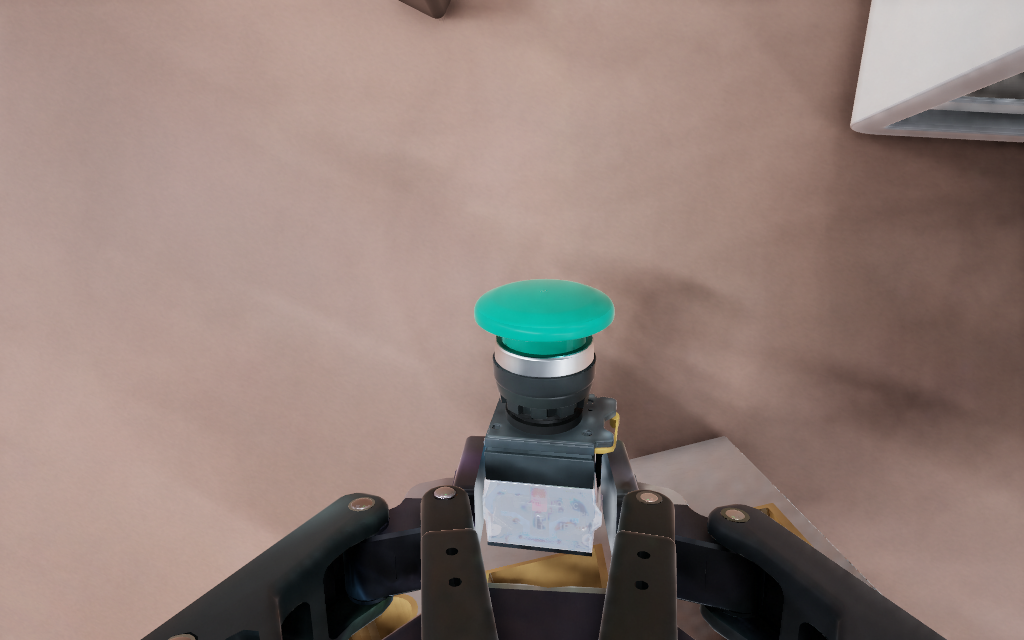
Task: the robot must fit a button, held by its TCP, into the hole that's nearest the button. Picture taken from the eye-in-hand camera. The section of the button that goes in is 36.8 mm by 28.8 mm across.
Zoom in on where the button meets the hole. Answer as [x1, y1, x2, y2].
[150, 30, 760, 640]
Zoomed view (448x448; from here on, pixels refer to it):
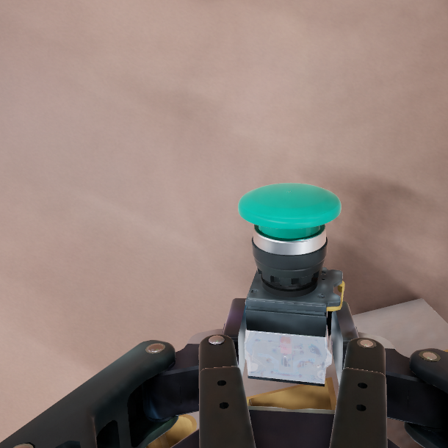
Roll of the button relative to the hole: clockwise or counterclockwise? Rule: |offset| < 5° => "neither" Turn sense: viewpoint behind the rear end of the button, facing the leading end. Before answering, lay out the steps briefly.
Across its leading end, its midline runs from (254, 357) to (325, 364)
Matched to the hole, that would run from (253, 360) to (325, 360)
So it's rolled about 9° clockwise
=> clockwise
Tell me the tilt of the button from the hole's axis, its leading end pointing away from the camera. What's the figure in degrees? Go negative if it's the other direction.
18
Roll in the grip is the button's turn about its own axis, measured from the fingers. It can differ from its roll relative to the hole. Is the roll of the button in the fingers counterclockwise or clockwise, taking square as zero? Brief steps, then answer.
Across its leading end, its midline runs from (254, 357) to (325, 364)
Square in the fingers, that would run from (253, 359) to (325, 361)
So it's rolled about 7° clockwise
=> clockwise
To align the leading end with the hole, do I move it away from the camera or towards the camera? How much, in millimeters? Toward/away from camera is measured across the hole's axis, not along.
towards, 6.0 mm
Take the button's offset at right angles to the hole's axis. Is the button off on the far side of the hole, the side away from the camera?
Yes
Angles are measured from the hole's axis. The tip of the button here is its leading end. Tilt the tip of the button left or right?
Right
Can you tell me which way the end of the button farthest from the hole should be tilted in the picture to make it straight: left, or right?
Left
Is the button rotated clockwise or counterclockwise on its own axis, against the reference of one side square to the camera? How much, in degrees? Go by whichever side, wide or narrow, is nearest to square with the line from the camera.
clockwise, 6°
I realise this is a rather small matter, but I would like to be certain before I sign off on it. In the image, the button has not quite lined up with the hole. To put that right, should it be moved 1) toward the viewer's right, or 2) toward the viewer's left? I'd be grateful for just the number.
2
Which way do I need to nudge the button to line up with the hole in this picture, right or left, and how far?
Left, 6.8 mm
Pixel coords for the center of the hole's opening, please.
(287, 408)
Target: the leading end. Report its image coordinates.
(289, 360)
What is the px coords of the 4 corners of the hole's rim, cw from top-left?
(249, 398), (326, 380), (334, 421), (242, 442)
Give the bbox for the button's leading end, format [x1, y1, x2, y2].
[248, 336, 326, 389]
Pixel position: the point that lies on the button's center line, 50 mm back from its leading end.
(289, 262)
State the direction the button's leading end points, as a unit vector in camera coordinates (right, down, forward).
[0.02, 0.93, 0.38]
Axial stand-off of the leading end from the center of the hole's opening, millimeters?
17.9 mm
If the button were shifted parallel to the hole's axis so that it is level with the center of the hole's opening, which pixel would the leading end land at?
(300, 396)
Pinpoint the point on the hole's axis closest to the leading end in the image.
(276, 371)
